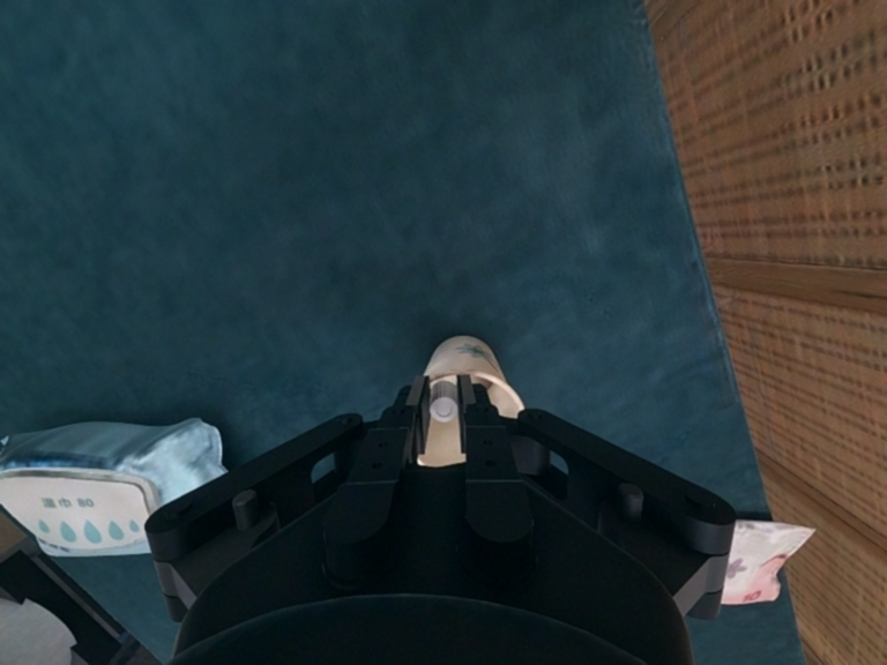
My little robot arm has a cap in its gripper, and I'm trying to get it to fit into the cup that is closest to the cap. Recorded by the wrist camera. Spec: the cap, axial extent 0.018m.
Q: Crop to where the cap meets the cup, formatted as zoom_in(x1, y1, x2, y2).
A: zoom_in(320, 240, 610, 530)
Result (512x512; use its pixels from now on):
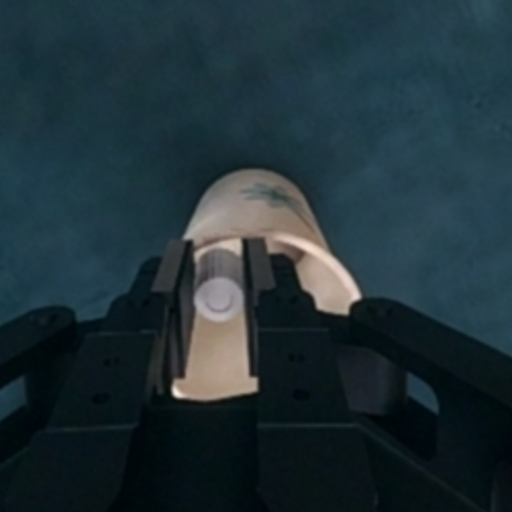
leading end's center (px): [219, 269]
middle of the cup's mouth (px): [252, 333]
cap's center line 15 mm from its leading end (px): [219, 294]
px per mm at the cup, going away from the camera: 2.7
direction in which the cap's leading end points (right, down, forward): [0.01, -0.29, 0.96]
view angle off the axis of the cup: 34°
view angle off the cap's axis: 28°
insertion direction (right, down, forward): [0.04, -0.29, 0.96]
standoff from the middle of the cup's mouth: 3.0 mm
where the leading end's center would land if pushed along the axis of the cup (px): [219, 264]
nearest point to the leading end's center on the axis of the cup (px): [252, 339]

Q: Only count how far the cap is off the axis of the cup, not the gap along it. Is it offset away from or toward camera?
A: Toward

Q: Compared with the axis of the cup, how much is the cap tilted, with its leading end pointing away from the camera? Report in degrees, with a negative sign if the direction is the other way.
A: 0

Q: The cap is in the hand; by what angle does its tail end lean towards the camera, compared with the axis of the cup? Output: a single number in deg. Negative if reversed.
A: 0
